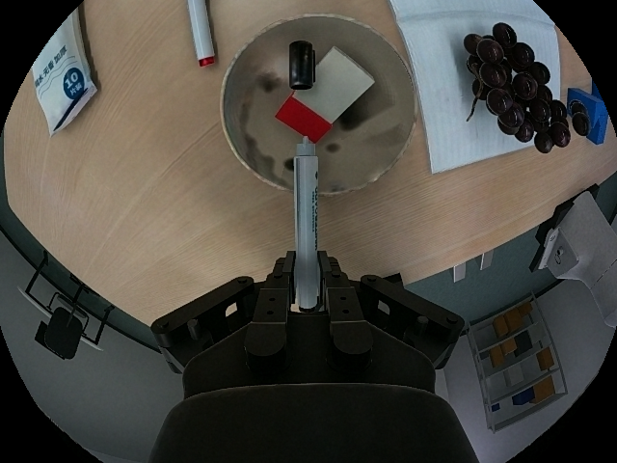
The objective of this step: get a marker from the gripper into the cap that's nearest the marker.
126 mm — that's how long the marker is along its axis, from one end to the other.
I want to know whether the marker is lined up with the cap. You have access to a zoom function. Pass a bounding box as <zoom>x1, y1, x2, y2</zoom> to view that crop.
<zoom>230, 40, 400, 210</zoom>
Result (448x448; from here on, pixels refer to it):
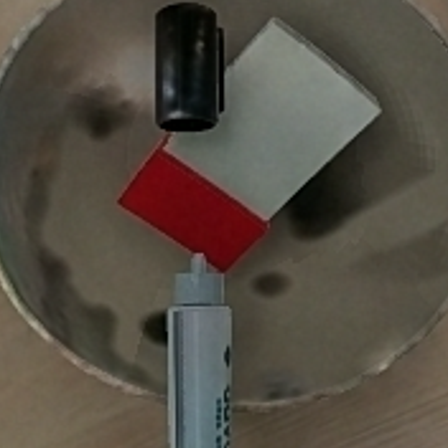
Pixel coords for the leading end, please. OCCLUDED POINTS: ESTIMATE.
x=198, y=253
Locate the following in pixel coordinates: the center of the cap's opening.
x=187, y=125
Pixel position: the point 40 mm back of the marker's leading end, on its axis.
x=200, y=417
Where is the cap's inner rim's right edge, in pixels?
x=214, y=125
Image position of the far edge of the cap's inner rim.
x=187, y=132
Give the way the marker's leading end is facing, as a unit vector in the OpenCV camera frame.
[-0.01, -0.95, -0.30]
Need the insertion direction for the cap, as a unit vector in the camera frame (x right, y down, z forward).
[-0.01, -0.93, -0.37]
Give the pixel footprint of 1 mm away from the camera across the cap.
1.1
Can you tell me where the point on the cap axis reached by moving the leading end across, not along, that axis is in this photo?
x=189, y=253
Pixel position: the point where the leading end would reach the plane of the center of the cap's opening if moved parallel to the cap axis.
x=196, y=127
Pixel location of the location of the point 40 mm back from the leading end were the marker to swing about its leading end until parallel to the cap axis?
x=201, y=415
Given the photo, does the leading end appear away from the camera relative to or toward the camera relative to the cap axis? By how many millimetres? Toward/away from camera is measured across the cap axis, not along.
Hard to tell from this view: somewhere between 7.0 mm toward and 3.0 mm away. A closer look or another angle would help.
